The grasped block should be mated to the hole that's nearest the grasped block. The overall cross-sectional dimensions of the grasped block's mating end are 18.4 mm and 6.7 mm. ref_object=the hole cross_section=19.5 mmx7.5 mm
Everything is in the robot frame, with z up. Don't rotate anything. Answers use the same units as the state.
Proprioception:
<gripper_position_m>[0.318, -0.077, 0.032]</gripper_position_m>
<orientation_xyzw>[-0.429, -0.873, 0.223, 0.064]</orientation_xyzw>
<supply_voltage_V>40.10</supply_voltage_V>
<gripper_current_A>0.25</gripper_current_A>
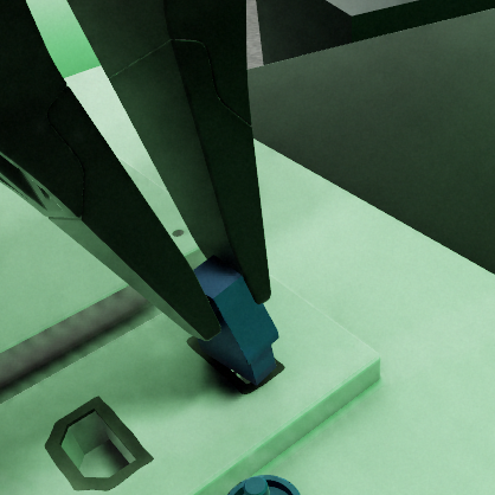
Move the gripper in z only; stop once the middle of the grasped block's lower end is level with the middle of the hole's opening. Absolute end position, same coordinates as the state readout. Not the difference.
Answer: [0.318, -0.077, 0.030]
